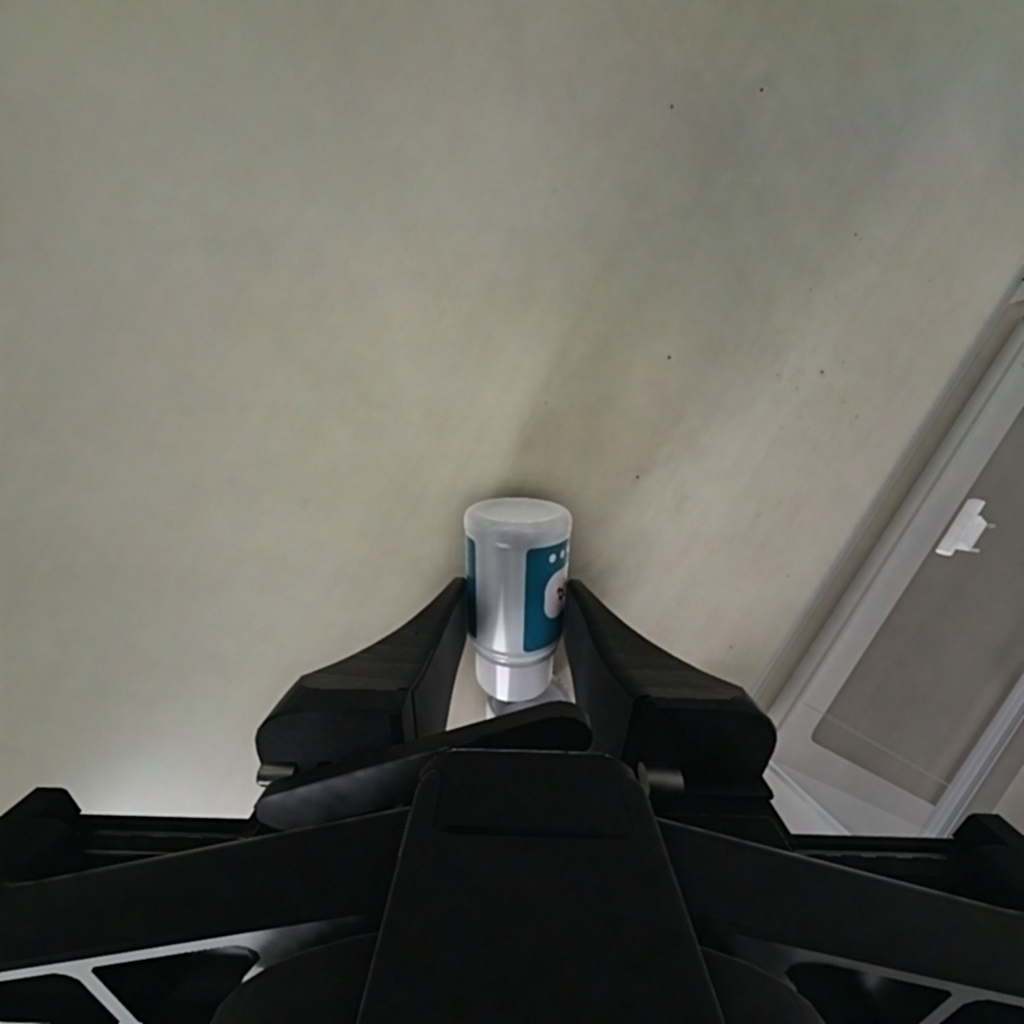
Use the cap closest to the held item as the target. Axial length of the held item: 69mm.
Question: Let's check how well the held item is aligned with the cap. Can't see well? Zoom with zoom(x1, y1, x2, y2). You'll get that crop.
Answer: zoom(350, 440, 700, 790)
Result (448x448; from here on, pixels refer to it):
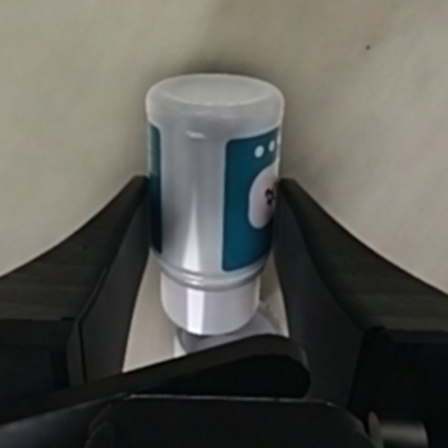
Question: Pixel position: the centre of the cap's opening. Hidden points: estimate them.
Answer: (229, 327)
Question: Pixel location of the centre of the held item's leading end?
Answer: (210, 293)
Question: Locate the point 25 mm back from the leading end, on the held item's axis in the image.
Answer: (211, 225)
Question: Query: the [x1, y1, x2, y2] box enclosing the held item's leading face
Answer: [161, 260, 258, 334]
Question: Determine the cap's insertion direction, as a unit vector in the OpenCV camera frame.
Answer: [-0.02, 0.99, 0.16]
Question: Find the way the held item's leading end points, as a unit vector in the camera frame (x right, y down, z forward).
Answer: [-0.02, 0.96, 0.27]
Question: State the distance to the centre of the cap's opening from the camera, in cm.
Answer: 15.2 cm
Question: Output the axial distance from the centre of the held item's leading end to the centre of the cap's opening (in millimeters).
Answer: 13
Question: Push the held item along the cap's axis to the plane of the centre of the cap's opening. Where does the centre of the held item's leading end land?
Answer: (209, 330)
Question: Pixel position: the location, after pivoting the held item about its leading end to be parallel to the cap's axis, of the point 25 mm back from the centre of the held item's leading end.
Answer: (211, 220)
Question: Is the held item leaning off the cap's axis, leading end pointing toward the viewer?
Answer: no
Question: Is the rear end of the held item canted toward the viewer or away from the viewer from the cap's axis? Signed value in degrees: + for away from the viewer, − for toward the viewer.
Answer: -7
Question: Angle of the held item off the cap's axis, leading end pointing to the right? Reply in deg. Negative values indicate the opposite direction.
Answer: 0
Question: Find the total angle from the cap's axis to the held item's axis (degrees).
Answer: 7
